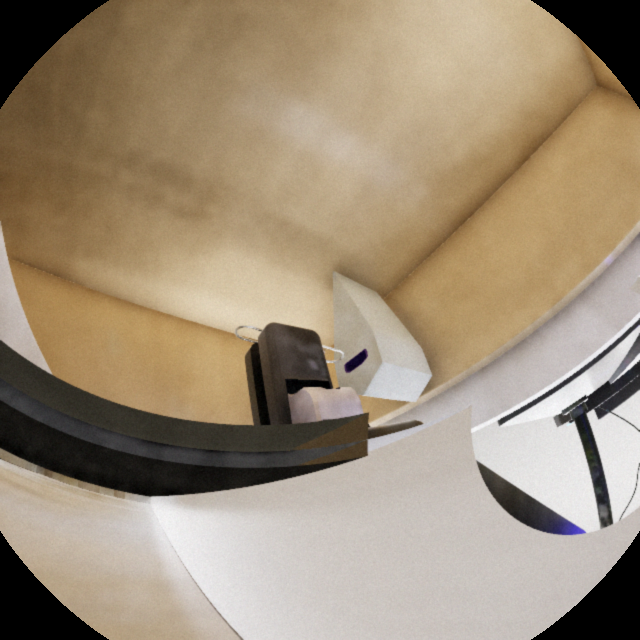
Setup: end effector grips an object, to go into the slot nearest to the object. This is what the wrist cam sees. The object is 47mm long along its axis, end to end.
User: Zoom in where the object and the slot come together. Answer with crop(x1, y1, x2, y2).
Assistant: crop(310, 310, 410, 410)
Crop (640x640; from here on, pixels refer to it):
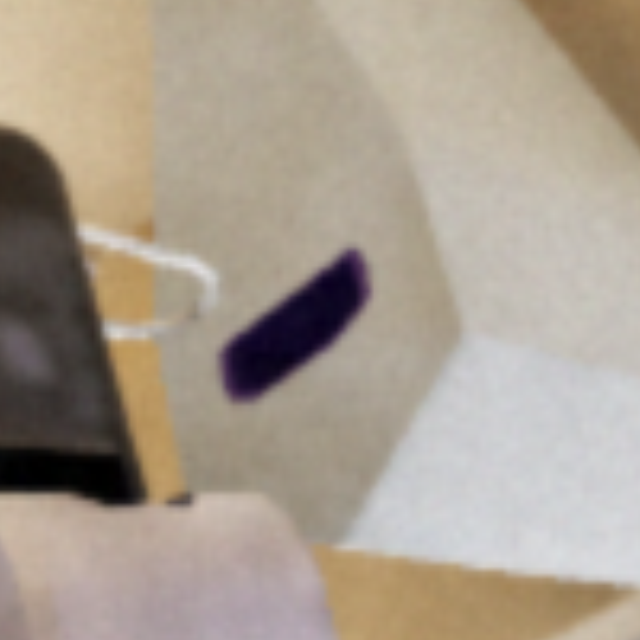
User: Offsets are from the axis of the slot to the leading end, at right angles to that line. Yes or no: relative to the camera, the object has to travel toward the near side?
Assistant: No
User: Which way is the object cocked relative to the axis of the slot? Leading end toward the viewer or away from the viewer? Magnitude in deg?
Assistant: 0°
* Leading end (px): (204, 313)
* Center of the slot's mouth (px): (293, 332)
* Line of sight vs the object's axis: 52°
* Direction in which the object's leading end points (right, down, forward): [0.81, 0.30, 0.51]
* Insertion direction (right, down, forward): [0.81, 0.29, 0.51]
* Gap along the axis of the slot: 11.9 mm
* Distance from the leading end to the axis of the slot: 4.5 mm
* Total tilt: 1°
